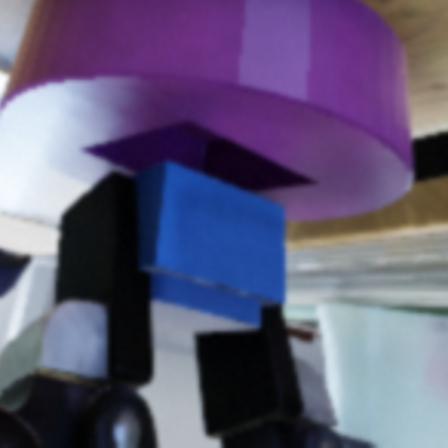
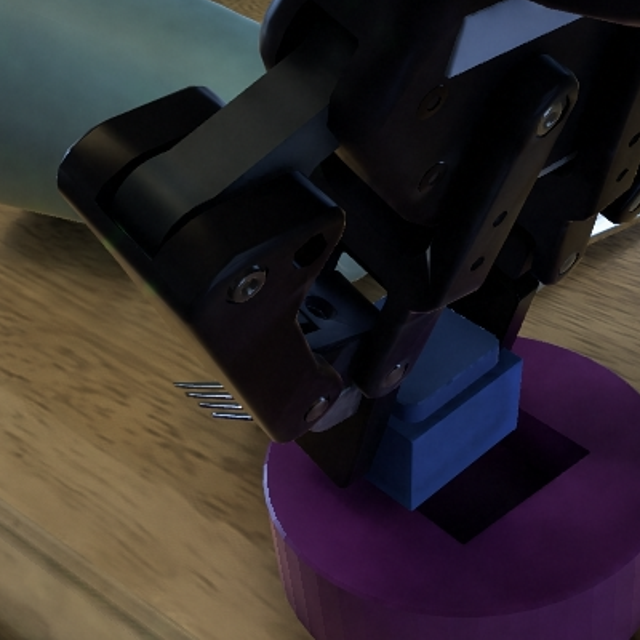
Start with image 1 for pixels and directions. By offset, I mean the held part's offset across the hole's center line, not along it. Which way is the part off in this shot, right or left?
It's off to the left.

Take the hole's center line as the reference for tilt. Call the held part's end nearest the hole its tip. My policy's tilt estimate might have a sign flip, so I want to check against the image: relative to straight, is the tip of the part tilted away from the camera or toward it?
The tip is tilted away from the camera.

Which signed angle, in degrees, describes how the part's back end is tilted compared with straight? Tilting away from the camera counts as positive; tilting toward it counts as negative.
-5°

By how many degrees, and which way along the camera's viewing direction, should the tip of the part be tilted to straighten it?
5° toward the camera

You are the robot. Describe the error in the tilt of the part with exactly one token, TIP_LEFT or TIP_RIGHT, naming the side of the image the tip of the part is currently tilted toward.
TIP_LEFT

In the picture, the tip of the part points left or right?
left

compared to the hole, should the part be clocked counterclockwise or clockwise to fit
clockwise

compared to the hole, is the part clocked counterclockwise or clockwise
counterclockwise

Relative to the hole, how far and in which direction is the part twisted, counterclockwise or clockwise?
It's twisted 5° counterclockwise.

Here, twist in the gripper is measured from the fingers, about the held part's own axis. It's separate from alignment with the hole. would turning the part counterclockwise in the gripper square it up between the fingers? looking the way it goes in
no

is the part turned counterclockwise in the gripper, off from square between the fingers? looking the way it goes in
yes

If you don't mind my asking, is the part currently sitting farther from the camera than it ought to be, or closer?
farther

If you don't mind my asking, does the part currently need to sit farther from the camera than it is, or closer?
closer

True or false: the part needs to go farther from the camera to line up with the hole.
False
